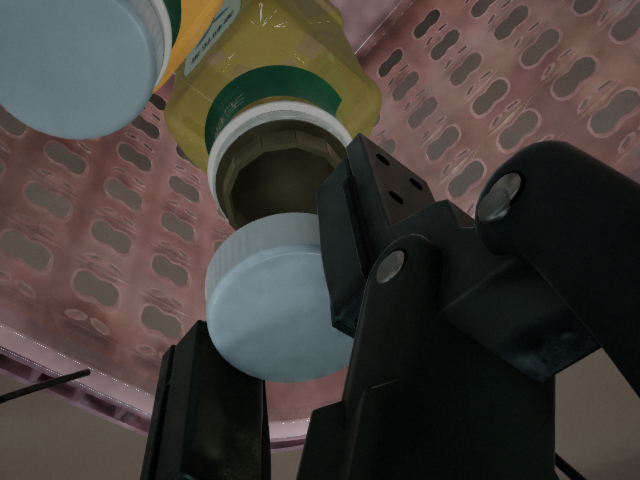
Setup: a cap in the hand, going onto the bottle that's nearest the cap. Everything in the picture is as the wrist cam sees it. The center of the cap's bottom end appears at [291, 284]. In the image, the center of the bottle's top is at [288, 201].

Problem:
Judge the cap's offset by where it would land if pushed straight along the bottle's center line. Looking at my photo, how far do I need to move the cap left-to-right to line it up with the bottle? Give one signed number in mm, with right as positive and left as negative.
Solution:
+2.3 mm
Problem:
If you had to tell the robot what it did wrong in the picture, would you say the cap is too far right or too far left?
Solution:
I'd say it's too far left.
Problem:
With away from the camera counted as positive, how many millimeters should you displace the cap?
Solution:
-4.6 mm
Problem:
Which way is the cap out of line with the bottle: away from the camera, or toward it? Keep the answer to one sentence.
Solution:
It is out of line away from the camera.
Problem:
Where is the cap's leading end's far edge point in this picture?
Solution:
[301, 347]
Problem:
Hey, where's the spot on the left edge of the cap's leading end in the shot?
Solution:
[206, 297]
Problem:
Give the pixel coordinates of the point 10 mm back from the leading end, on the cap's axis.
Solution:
[295, 312]
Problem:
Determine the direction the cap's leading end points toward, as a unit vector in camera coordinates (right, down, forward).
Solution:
[-0.11, -0.55, 0.83]
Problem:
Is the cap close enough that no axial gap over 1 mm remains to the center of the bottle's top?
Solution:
No
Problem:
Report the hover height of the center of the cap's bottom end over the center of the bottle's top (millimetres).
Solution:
29.2 mm
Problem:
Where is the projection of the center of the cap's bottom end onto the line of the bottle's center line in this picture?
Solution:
[299, 267]
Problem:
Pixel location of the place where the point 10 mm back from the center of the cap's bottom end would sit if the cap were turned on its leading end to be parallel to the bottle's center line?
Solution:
[295, 312]
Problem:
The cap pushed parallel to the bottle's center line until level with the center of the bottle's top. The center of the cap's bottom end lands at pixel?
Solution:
[282, 217]
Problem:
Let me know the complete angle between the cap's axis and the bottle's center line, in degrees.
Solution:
0 degrees
